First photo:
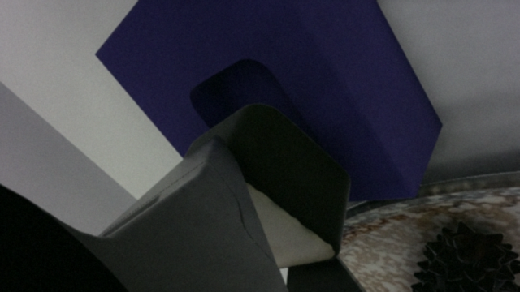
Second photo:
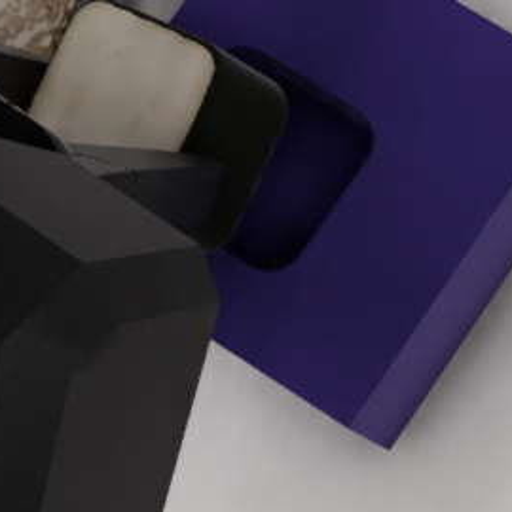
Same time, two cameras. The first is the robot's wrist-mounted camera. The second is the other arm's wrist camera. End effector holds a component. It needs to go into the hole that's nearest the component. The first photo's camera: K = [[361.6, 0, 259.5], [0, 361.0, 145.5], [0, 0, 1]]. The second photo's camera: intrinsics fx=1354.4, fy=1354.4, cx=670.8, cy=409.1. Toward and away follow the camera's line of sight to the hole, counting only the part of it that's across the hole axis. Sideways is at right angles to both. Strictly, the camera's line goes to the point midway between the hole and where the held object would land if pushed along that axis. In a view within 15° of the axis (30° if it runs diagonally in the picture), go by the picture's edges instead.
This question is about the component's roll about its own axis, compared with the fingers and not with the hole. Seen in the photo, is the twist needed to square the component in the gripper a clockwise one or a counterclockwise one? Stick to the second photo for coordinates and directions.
It's a clockwise twist.

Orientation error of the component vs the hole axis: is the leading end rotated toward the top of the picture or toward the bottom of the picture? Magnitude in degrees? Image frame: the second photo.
2° up

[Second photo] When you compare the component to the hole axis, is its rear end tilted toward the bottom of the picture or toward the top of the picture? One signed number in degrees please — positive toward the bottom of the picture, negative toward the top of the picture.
2

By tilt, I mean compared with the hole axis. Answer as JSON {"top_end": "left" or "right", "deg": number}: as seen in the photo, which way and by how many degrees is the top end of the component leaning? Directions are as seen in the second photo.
{"top_end": "left", "deg": 15}

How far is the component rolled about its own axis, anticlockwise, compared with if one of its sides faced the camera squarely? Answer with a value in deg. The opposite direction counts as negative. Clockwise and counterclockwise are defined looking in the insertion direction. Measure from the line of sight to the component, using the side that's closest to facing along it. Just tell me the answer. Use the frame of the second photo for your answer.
0

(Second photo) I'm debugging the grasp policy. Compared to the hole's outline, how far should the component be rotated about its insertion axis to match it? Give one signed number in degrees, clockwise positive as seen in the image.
5°

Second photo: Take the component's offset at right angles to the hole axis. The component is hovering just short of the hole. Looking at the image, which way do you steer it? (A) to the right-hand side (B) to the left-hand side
A

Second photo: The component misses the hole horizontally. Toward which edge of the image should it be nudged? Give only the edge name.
right
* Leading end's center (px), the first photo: x=268, y=163
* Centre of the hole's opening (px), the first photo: x=254, y=128
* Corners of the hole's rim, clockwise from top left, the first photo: x=182, y=93, x=256, y=49, x=338, y=168, x=252, y=182
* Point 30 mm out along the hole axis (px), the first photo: x=197, y=192
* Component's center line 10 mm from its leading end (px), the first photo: x=259, y=189
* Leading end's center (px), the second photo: x=190, y=146
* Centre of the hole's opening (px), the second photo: x=255, y=156
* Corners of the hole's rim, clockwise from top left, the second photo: x=232, y=32, x=388, y=127, x=279, y=285, x=122, y=185
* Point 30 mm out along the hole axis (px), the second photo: x=201, y=103
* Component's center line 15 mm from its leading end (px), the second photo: x=142, y=123
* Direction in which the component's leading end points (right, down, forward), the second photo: [0.31, 0.13, 0.94]
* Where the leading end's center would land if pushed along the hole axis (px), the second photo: x=206, y=161
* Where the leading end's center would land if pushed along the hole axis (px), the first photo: x=282, y=145

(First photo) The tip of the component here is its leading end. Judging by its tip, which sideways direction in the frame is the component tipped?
Left

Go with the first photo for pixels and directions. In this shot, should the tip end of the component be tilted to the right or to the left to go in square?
It should be tilted to the right.
